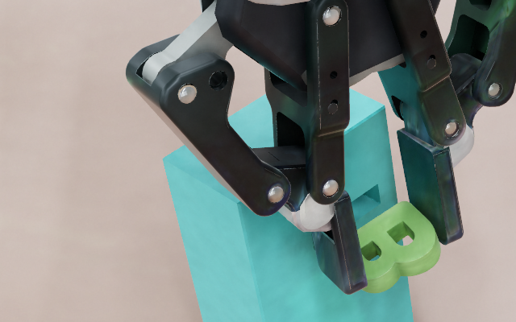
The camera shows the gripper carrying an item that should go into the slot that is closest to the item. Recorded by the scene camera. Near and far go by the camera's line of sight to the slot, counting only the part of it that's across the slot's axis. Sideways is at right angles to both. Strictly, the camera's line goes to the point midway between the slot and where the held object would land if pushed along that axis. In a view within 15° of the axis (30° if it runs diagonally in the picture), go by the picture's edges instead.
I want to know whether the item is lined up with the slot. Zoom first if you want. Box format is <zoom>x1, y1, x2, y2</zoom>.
<zoom>270, 130, 460, 320</zoom>
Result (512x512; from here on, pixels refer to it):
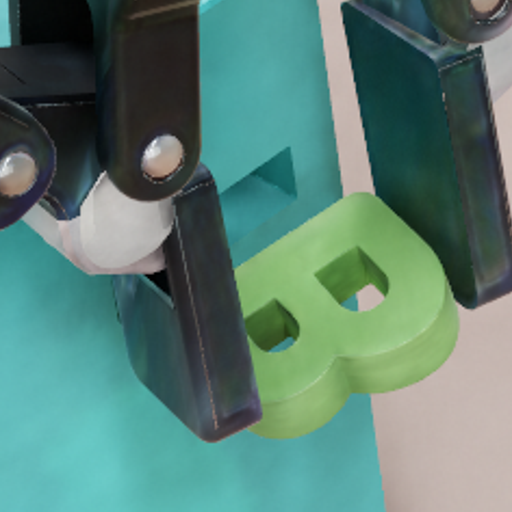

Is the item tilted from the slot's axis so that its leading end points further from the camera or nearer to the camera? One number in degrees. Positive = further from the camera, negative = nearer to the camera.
+4.6

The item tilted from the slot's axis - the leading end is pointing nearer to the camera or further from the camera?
Further

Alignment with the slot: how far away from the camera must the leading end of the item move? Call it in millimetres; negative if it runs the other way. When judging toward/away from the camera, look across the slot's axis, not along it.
+1.8

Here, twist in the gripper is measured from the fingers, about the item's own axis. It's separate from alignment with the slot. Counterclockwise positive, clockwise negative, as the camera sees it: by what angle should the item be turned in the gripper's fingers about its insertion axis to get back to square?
-12.8°

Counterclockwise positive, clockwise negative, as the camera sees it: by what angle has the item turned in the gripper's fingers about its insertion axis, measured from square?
12.8°

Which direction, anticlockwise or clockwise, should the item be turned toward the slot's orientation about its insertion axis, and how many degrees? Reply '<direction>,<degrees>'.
clockwise,13.3

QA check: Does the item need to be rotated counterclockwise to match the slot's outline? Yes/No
No

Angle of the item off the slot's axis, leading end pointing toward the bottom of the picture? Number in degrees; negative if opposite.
-14.5

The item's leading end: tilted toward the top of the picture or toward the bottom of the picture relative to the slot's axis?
Up

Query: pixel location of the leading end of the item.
(271, 268)

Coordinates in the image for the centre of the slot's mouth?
(205, 233)

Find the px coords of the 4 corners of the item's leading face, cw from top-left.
(164, 312), (361, 184), (376, 224), (182, 351)

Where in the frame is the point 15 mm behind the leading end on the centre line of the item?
(334, 338)

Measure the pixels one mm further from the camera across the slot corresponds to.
4.8

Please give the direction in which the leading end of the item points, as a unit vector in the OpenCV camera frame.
[-0.46, -0.55, 0.70]

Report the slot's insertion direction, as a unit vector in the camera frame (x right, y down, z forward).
[-0.65, -0.37, 0.67]

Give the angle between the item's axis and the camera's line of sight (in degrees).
50.2

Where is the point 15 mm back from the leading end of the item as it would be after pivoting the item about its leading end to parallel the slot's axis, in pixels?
(357, 316)

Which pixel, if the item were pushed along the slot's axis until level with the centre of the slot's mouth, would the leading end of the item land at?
(199, 227)
